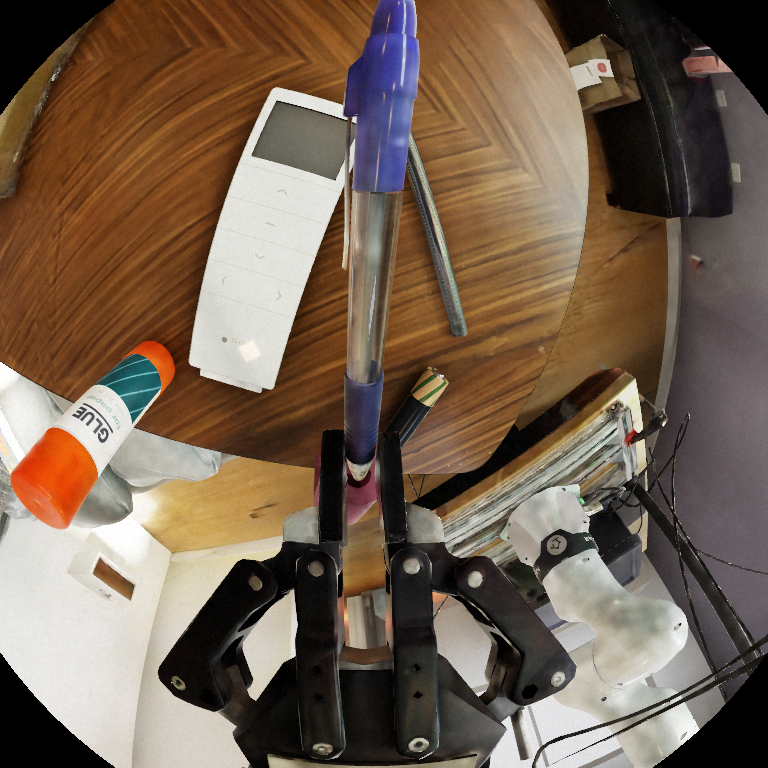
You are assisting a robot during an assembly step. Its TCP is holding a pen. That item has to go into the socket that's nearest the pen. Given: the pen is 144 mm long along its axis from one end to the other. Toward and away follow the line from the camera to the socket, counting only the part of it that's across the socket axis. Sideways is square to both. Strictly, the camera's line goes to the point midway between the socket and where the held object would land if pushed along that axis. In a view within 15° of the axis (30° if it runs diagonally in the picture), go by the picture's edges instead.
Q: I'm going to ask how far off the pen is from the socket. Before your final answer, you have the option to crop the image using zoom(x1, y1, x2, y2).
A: zoom(300, 420, 430, 550)
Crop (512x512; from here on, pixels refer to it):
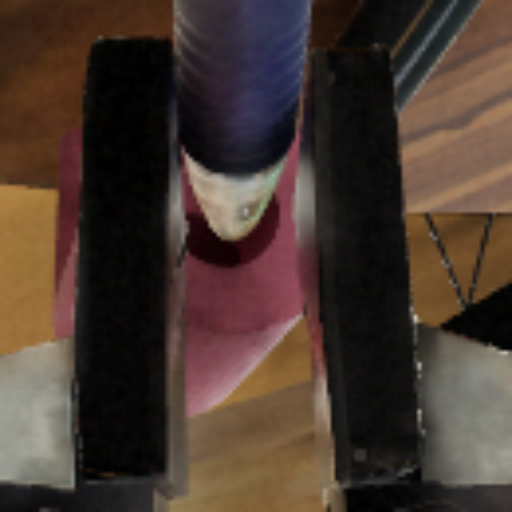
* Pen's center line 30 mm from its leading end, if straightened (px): (318, 89)
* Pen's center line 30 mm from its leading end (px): (240, 51)
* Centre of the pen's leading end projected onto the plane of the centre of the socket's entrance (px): (223, 239)

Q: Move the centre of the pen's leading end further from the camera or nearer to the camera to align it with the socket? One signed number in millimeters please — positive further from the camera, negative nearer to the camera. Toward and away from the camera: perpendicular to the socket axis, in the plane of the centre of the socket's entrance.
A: 3

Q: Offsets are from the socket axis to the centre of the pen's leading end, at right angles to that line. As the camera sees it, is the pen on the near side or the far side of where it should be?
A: the near side
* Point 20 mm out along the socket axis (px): (273, 127)
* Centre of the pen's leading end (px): (232, 225)
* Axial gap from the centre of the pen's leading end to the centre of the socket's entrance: 4 mm
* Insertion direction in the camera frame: [-0.30, 0.61, 0.73]
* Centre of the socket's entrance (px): (223, 210)
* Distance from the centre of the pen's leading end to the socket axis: 3 mm
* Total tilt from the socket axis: 14°
